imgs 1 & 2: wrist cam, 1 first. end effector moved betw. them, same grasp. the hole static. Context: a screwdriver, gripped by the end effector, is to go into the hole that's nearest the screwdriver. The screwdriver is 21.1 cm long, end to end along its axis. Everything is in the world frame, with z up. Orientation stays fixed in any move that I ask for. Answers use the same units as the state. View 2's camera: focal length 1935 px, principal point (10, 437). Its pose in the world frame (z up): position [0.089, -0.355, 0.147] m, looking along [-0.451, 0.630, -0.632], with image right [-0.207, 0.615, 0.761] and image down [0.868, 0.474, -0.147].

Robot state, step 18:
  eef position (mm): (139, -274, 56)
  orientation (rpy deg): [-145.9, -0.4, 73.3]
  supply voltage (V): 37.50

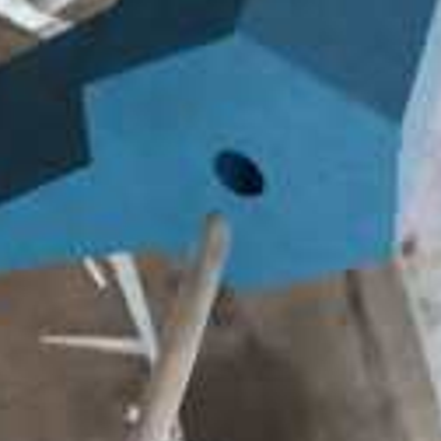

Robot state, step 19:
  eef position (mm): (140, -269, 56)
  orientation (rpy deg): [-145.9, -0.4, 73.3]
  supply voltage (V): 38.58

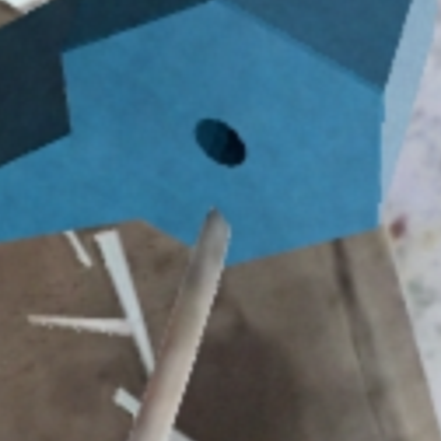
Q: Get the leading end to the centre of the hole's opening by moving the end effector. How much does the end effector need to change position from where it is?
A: (-14, 3, -5)
